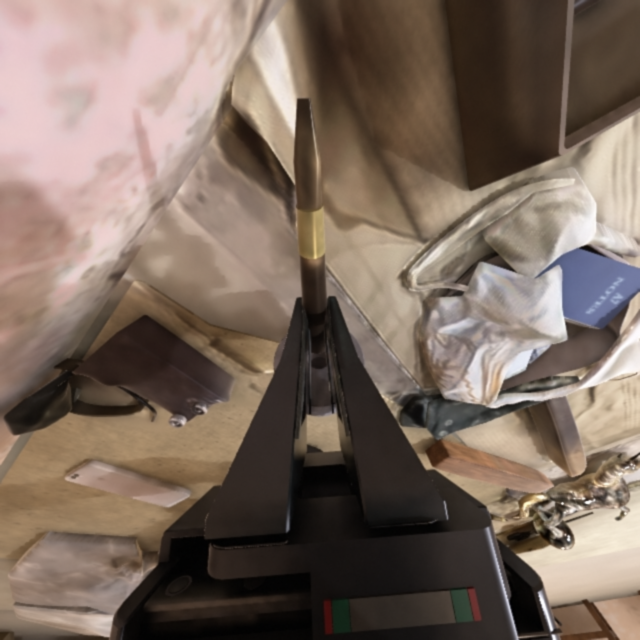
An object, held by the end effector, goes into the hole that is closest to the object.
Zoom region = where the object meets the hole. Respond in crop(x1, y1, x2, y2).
crop(280, 290, 380, 390)
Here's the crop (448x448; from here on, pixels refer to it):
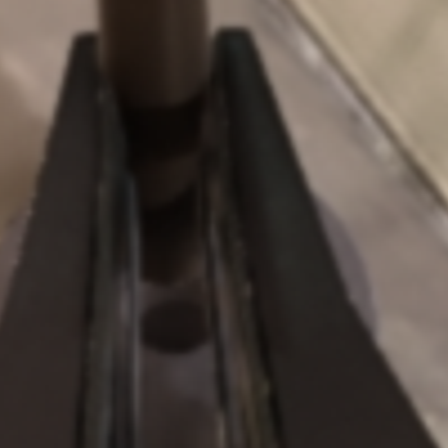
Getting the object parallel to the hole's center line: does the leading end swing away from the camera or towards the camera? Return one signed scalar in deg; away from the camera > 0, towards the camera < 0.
-1
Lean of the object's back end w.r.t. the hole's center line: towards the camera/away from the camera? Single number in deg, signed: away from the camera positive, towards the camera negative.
-1
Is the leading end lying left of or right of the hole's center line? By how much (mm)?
left, 1 mm
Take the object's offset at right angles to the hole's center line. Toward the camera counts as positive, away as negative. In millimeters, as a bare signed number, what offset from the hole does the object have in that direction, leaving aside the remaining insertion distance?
-5
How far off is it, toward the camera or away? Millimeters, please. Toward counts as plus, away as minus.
-5 mm
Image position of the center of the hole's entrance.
(174, 305)
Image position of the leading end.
(166, 246)
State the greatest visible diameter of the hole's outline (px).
104 px
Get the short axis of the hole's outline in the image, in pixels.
95 px
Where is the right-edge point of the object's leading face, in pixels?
(215, 242)
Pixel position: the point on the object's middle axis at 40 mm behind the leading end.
(155, 69)
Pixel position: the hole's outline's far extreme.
(170, 259)
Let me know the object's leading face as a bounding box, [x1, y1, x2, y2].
[116, 203, 215, 291]
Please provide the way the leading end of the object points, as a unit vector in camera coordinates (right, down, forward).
[0.02, 0.58, 0.82]
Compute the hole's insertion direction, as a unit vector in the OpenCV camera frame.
[0.02, 0.58, 0.81]
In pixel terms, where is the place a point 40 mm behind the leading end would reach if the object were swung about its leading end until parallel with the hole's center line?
(153, 66)
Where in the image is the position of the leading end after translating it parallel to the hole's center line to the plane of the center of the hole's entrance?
(168, 273)
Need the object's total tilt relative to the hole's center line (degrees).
1°
